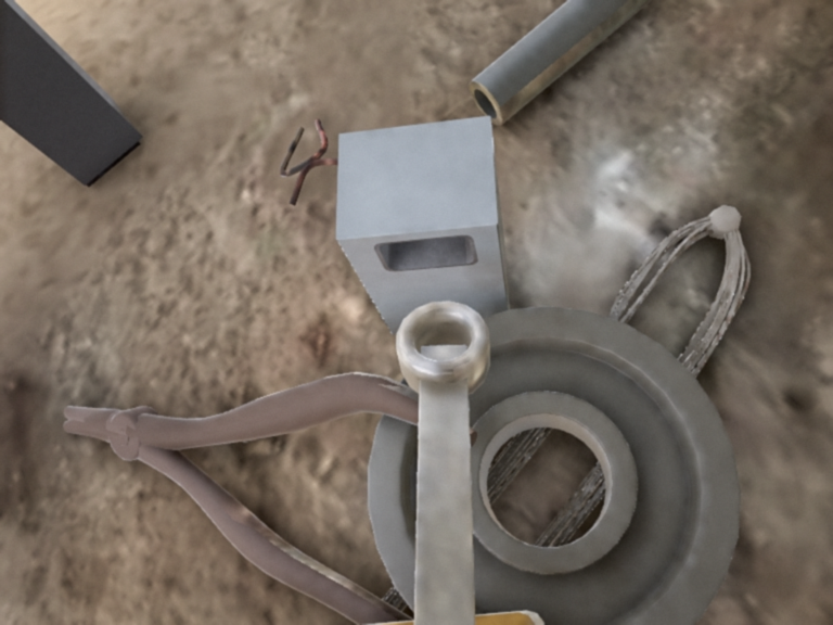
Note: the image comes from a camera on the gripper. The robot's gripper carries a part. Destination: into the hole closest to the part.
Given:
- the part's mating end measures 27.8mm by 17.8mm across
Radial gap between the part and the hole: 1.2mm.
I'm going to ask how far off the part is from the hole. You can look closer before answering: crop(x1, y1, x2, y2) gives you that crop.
crop(130, 155, 600, 625)
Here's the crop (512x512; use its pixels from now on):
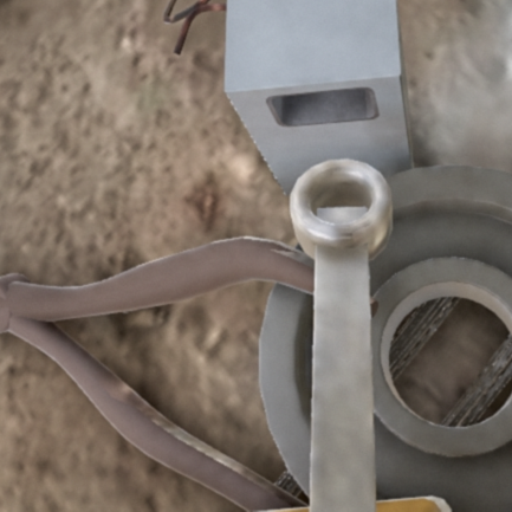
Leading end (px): (340, 173)
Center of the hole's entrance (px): (323, 108)
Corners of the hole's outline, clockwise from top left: (269, 97), (368, 88), (375, 117), (282, 126)
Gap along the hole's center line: 24 mm

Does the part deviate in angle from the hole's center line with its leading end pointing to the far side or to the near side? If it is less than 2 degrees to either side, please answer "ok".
Far side

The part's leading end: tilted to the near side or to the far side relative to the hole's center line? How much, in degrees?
17 degrees to the far side

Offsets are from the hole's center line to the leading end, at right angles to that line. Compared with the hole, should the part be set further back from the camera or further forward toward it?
Further back

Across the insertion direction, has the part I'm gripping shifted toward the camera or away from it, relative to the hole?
It has shifted toward the camera.

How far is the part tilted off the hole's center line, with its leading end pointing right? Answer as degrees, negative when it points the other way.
1

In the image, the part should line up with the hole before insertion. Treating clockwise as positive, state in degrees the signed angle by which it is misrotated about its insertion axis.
+5°
